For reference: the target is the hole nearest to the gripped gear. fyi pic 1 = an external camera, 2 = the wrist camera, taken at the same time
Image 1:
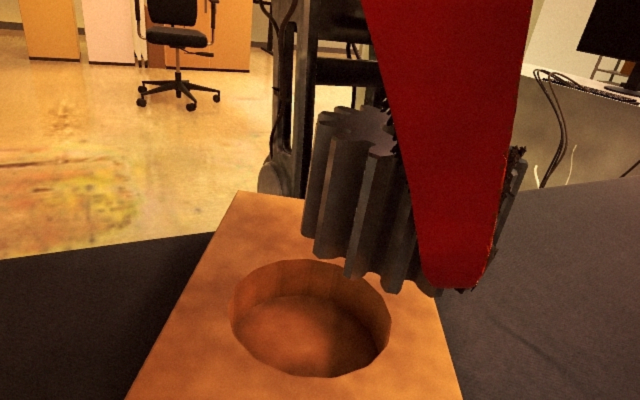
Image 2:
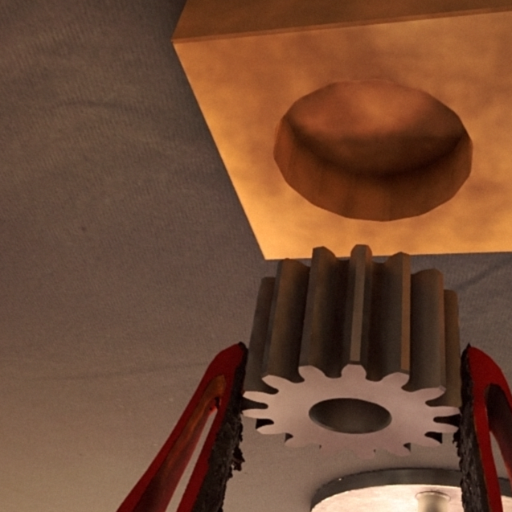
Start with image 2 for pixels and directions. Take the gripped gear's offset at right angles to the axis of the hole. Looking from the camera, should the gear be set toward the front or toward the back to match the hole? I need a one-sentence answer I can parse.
It should be set toward the front.

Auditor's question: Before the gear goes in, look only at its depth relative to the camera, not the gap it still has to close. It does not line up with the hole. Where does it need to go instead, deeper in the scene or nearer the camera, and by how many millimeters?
Nearer the camera, 15.9 mm

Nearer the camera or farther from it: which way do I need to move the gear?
Nearer the camera.

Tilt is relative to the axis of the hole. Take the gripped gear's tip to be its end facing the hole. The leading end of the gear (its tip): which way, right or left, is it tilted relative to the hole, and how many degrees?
Left, 1.6°

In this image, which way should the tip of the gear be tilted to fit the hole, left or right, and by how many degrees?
Right, 1.6 degrees
